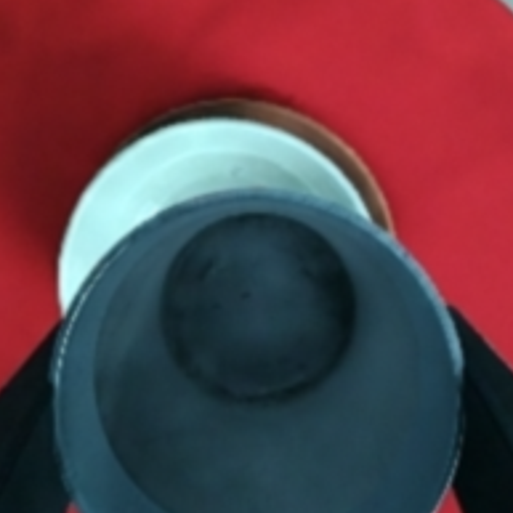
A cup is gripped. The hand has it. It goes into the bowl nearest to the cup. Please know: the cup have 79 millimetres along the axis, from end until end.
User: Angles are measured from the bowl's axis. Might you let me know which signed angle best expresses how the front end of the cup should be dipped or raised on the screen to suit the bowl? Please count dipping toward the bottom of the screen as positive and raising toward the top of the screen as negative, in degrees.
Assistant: -4°
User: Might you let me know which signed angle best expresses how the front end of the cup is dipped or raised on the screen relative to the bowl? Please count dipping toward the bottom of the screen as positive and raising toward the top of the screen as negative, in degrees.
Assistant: +4°
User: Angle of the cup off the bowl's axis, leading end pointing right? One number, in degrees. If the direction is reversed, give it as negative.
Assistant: 0
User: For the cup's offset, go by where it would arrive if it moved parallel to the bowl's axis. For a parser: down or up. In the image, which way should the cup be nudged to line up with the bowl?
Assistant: down
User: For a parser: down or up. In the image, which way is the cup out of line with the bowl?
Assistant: up
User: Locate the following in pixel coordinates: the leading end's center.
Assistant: [257, 305]
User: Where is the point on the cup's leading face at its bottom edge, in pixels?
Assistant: [257, 400]
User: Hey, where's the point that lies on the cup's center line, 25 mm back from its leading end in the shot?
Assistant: [257, 326]
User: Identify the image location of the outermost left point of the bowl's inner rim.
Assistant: [65, 281]
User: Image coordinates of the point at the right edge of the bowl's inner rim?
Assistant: [374, 281]
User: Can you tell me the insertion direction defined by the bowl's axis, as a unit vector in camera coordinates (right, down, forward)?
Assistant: [0.00, -0.03, 1.00]
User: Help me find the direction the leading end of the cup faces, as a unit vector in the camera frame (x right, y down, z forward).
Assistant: [0.00, 0.05, 1.00]
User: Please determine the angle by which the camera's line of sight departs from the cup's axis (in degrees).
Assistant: 12
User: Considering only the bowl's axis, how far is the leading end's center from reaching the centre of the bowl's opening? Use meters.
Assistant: Unclear from nearly end-on: roughly 0.0400 to 0.0670 m. A side view would settle it.
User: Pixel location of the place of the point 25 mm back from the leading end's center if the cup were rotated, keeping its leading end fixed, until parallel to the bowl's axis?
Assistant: [257, 333]
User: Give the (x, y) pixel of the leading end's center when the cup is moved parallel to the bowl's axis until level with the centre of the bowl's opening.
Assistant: [258, 264]
